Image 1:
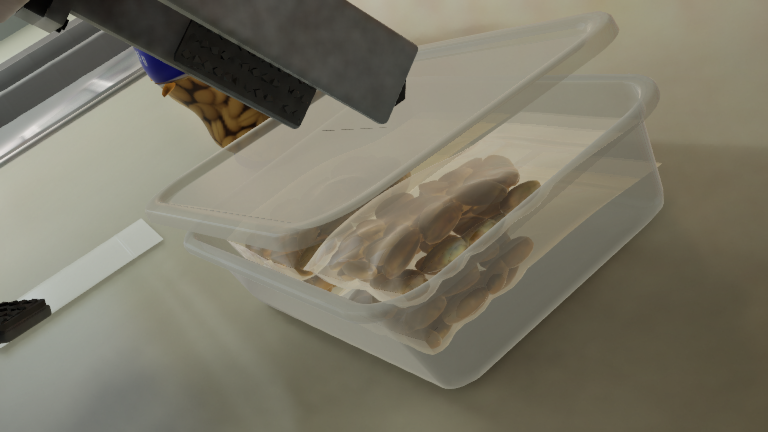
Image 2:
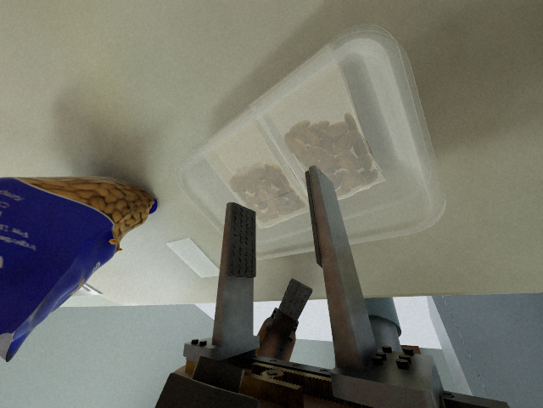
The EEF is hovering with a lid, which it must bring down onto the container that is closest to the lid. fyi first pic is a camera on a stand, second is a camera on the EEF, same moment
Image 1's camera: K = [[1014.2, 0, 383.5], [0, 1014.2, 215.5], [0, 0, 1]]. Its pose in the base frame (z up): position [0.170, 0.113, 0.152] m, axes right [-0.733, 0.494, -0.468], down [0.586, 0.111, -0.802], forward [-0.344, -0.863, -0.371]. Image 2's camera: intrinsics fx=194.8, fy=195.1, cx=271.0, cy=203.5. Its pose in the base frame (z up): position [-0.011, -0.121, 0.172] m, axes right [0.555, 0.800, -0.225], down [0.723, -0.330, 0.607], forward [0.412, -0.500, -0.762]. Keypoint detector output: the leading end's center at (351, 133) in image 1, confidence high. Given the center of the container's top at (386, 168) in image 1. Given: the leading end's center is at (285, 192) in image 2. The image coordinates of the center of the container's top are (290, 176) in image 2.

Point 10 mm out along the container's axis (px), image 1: (372, 143)
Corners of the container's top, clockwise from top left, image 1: (165, 239), (388, 75), (690, 69), (383, 331)
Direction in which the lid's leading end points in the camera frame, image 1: [0.47, 0.83, 0.29]
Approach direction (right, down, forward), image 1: [0.47, 0.80, 0.37]
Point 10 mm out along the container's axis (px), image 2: (288, 183)
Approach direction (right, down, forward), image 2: [0.23, -0.61, 0.76]
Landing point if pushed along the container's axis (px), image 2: (288, 181)
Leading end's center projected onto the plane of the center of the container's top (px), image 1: (374, 172)
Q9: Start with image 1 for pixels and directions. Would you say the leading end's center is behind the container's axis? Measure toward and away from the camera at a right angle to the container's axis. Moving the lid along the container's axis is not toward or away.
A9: Yes
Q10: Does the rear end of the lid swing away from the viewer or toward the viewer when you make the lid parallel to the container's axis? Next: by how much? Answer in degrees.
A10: Toward, 5 deg
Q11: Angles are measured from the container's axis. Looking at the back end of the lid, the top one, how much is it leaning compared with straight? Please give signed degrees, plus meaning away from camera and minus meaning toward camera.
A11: +5°
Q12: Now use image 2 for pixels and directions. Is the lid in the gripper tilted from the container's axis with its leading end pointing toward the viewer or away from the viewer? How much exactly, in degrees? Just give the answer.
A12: Toward, 1 deg
